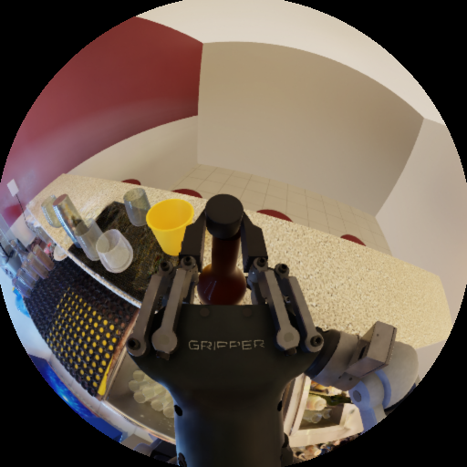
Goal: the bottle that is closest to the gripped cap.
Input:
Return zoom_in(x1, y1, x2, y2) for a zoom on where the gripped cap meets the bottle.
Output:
zoom_in(180, 170, 280, 270)
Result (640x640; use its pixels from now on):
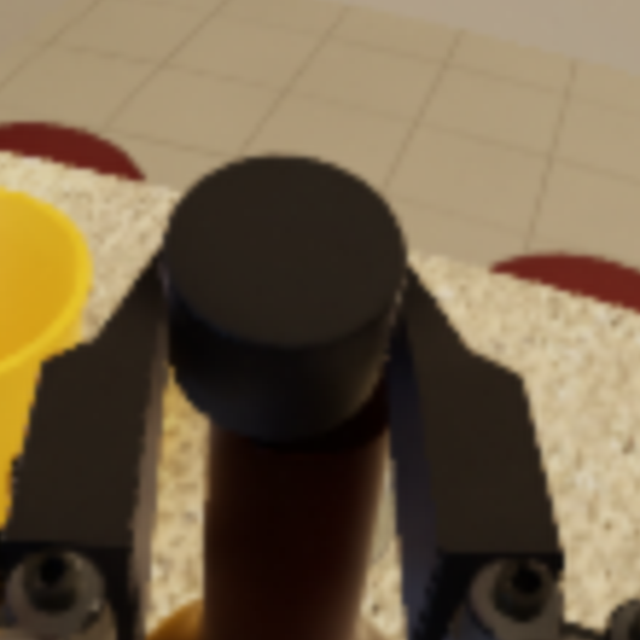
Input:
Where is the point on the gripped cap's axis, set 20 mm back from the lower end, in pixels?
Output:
(283, 260)
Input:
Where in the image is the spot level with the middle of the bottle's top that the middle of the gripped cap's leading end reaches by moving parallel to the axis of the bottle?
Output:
(273, 370)
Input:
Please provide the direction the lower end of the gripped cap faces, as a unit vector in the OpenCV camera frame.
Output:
[-0.11, 0.48, 0.87]
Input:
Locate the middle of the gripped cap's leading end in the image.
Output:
(275, 343)
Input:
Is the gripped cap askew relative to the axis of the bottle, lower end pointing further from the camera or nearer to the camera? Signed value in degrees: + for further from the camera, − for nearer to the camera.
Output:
14
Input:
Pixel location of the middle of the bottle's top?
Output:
(305, 382)
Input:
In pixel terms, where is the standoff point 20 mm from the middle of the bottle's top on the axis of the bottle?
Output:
(316, 277)
